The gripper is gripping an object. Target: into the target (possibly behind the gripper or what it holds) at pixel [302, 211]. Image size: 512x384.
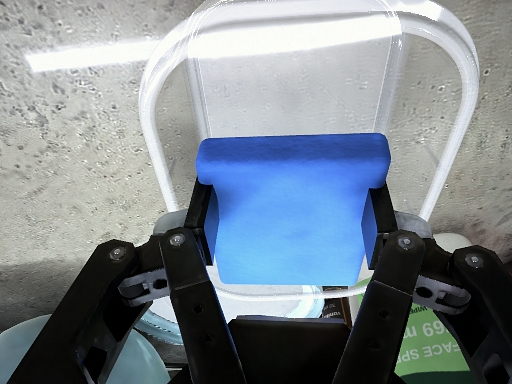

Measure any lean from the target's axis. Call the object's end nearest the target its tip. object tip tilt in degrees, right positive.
5.9
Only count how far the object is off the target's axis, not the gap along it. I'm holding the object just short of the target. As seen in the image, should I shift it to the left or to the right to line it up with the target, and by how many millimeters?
To the right, 6.1 mm
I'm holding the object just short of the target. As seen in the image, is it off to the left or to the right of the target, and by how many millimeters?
To the left, 6.1 mm
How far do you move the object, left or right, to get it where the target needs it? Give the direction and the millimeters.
6.1 mm right
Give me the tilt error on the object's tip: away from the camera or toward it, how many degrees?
Away from the camera, 1.5°
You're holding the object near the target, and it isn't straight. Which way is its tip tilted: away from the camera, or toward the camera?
away
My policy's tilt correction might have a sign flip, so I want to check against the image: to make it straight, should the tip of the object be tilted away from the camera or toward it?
The tip should be tilted toward the camera.
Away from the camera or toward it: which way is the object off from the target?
toward
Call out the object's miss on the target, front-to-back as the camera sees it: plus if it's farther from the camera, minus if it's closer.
-10.6 mm
